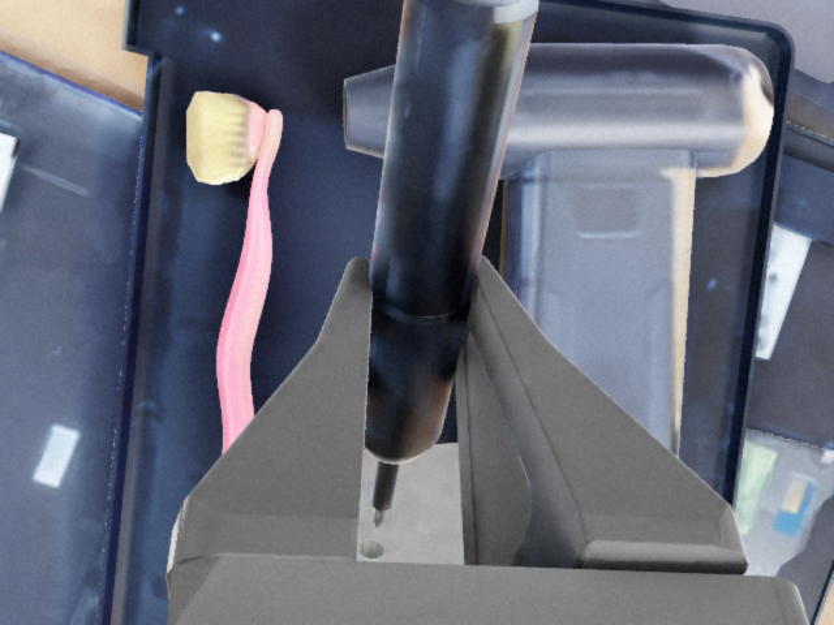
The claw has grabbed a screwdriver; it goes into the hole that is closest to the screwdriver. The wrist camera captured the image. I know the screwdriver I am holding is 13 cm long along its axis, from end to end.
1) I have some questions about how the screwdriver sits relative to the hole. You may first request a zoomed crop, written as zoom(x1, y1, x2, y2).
zoom(300, 420, 480, 600)
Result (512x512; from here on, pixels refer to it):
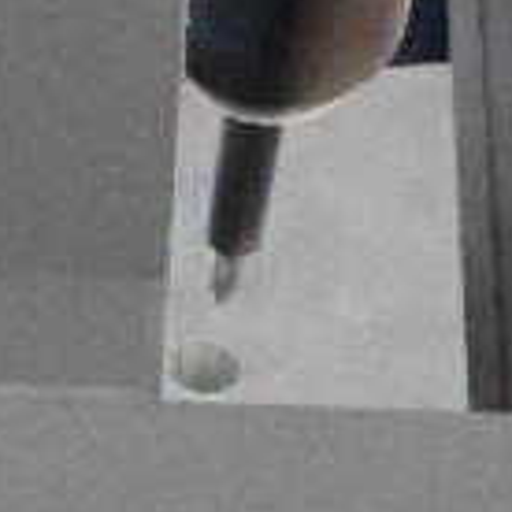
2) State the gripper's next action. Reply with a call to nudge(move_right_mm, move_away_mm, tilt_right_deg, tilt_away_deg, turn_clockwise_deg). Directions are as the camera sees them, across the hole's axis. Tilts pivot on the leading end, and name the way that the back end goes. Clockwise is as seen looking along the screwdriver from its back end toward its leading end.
nudge(-0.5, 2.0, 0, 14, 0)
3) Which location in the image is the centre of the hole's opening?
(204, 367)
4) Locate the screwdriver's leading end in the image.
(221, 303)
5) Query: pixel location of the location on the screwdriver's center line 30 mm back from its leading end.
(262, 71)
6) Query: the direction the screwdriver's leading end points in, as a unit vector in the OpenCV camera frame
[-0.13, 0.72, 0.68]
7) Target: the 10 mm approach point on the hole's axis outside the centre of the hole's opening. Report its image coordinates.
(220, 277)
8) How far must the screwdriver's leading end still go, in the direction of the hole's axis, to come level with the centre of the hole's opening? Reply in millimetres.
9.0 mm
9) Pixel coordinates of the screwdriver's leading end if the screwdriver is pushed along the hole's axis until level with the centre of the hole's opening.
(206, 385)
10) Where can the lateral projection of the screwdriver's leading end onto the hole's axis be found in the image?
(218, 286)
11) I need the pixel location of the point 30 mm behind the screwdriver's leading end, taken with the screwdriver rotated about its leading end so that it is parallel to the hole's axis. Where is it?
(274, 5)
